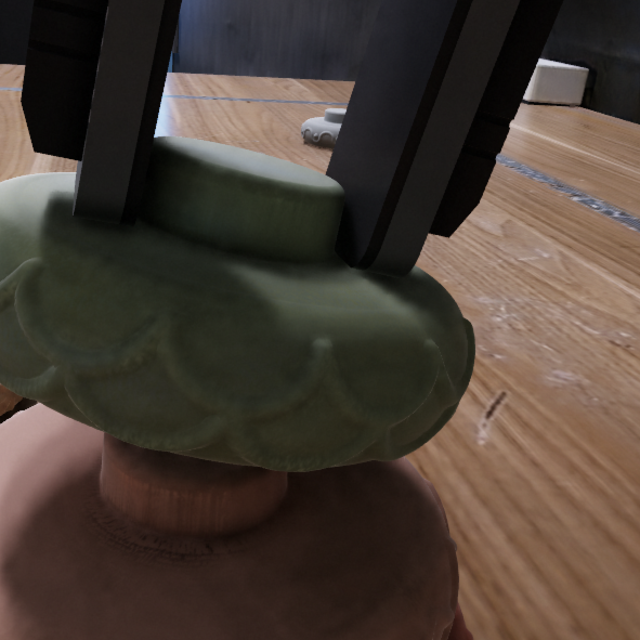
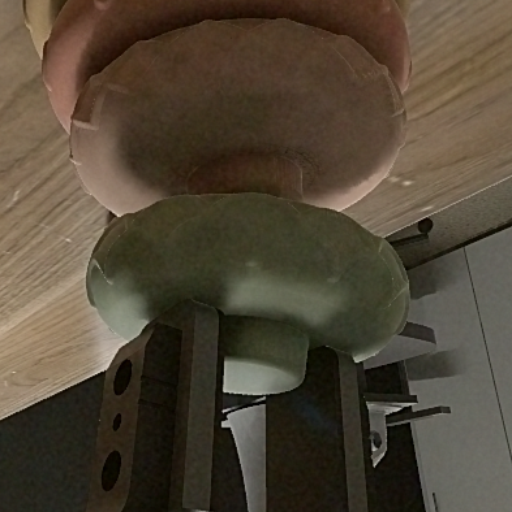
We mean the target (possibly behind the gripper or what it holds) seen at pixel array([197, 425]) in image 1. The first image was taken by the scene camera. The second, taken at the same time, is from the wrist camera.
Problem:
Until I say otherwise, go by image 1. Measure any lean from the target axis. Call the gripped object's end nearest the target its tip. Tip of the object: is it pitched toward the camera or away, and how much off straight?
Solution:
Toward, 4°
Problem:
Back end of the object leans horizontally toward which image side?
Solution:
Right
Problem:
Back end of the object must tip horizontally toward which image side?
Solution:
Left
